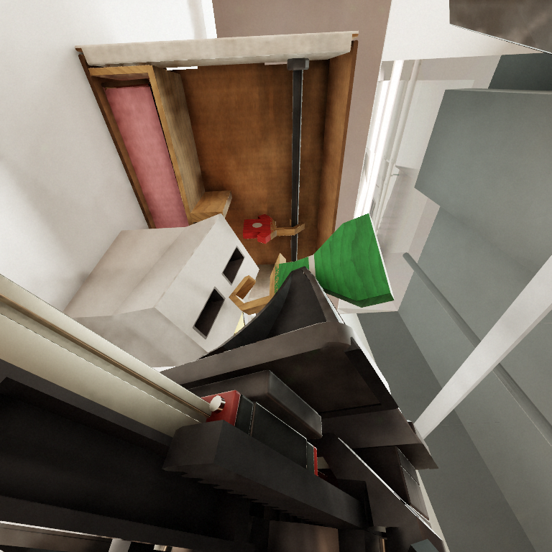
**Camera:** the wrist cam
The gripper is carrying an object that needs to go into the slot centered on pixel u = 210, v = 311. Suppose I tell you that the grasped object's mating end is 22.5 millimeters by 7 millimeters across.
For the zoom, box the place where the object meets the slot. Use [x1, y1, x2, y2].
[150, 180, 350, 380]
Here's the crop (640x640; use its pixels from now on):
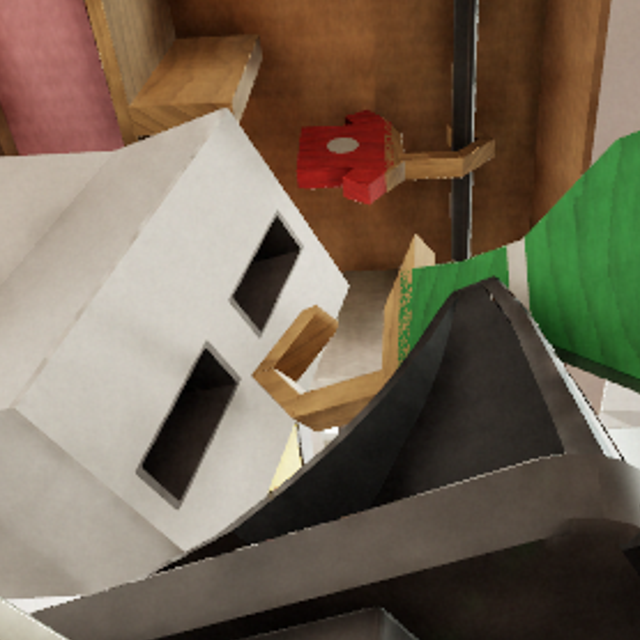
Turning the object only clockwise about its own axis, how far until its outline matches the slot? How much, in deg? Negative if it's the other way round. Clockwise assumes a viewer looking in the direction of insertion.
15
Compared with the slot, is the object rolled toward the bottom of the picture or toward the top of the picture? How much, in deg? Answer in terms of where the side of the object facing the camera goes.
Down, 15°
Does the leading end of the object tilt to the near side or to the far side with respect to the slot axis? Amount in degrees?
Far side, 1°
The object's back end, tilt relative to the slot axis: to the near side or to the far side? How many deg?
Near side, 1°
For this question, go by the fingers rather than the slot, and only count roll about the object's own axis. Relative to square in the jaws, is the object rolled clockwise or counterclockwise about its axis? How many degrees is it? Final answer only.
Counterclockwise, 15°
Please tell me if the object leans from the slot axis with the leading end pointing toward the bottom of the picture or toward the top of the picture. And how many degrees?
Down, 6°
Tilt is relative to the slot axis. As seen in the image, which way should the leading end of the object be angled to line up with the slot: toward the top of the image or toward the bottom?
top
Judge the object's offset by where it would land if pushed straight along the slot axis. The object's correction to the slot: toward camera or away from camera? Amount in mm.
Toward camera, 16.1 mm.
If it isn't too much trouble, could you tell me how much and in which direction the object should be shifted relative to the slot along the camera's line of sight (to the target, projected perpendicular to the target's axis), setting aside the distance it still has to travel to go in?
16.1 mm toward the camera
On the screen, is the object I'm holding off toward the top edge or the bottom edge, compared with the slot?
top
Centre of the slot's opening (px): (193, 421)
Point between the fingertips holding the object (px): (487, 313)
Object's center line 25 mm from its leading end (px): (372, 347)
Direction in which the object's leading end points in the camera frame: [-0.84, 0.29, 0.47]
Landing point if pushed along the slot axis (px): (250, 384)
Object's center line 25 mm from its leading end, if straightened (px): (377, 362)
